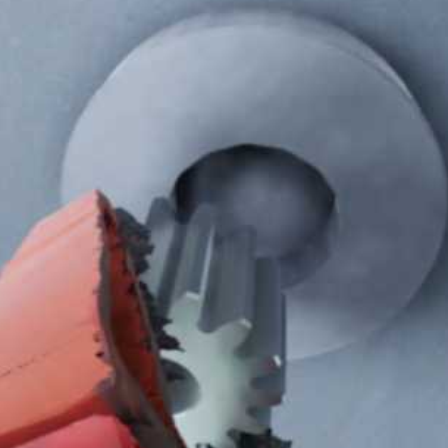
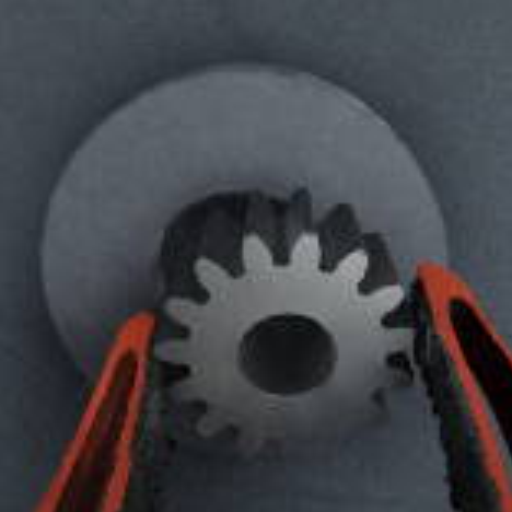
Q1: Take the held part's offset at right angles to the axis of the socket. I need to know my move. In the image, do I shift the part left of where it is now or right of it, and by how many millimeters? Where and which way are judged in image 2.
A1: Left of it, 9.3 mm
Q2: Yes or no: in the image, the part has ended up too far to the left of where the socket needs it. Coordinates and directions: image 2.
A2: No
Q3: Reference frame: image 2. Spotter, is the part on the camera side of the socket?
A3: Yes
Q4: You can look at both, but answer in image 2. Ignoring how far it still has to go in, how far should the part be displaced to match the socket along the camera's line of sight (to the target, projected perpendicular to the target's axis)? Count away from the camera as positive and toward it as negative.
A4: +11.5 mm
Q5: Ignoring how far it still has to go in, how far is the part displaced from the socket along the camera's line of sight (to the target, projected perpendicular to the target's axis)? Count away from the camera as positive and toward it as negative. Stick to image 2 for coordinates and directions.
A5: -11.5 mm
